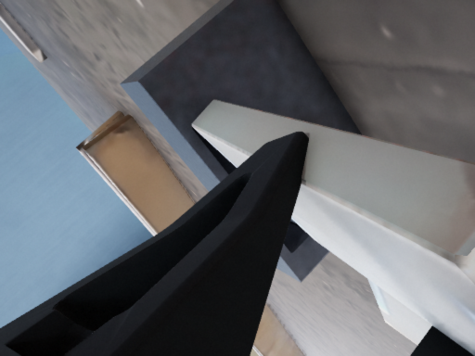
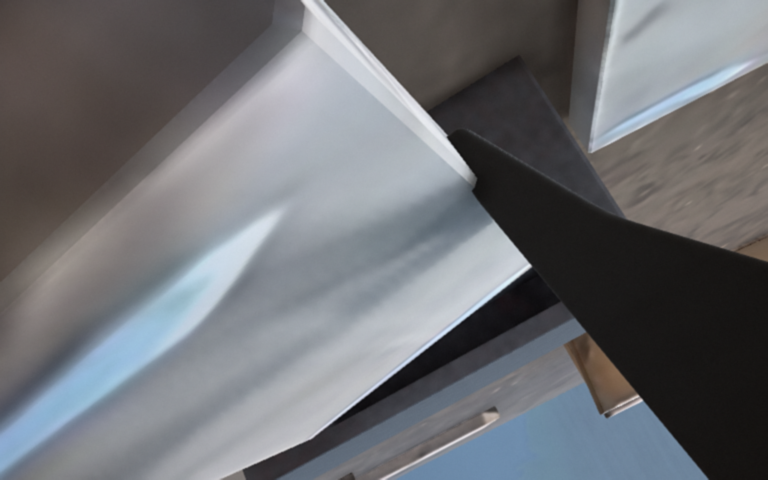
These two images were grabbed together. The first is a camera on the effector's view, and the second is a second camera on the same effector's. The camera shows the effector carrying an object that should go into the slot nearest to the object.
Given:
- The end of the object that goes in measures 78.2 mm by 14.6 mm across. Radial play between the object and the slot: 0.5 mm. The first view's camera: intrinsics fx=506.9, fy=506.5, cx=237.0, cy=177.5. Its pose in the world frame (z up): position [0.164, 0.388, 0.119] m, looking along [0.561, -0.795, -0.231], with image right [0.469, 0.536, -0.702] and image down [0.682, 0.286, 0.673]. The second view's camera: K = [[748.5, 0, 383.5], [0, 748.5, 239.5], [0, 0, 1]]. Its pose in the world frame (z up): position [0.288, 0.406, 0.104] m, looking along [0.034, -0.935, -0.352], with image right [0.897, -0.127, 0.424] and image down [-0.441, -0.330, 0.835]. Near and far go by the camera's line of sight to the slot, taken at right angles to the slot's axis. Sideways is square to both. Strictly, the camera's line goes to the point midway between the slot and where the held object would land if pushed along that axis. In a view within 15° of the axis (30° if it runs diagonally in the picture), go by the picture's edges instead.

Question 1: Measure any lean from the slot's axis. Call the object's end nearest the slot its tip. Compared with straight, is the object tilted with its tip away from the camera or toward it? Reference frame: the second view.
It's tilted with its tip away from the camera.
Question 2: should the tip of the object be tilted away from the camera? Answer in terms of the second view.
no
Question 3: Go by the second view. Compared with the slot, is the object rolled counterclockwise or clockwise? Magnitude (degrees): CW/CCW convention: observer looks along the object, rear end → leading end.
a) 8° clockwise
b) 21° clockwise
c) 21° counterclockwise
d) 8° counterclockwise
d
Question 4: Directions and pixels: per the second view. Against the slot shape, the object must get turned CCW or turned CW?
CW
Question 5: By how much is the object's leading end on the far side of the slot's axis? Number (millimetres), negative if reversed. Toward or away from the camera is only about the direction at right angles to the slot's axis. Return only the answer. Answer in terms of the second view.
6
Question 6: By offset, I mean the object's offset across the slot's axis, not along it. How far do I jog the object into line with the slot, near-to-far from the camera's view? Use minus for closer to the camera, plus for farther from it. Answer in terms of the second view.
-6 mm
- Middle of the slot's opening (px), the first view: [256, 183]
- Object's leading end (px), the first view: [266, 172]
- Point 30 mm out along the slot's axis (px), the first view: [291, 193]
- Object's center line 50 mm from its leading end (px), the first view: [317, 200]
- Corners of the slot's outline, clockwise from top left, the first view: [190, 127], [217, 103], [313, 231], [291, 254]
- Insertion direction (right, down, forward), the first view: [-0.42, -0.13, 0.90]
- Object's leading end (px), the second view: [408, 327]
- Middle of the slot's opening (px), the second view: [442, 332]
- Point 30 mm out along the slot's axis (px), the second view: [410, 317]
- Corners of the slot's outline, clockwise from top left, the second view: [306, 376], [561, 232], [592, 283], [329, 428]
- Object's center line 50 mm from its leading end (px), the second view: [340, 334]
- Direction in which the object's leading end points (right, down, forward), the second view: [0.29, 0.08, 0.95]
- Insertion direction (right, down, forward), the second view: [0.32, 0.23, 0.92]
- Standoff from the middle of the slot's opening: 11 mm
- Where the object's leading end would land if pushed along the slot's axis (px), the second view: [420, 332]
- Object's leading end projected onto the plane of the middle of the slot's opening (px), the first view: [254, 169]
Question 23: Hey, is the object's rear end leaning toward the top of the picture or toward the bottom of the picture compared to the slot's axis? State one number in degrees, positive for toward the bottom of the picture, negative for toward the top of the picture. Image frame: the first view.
6
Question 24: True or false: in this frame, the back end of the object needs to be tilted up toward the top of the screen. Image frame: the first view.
True
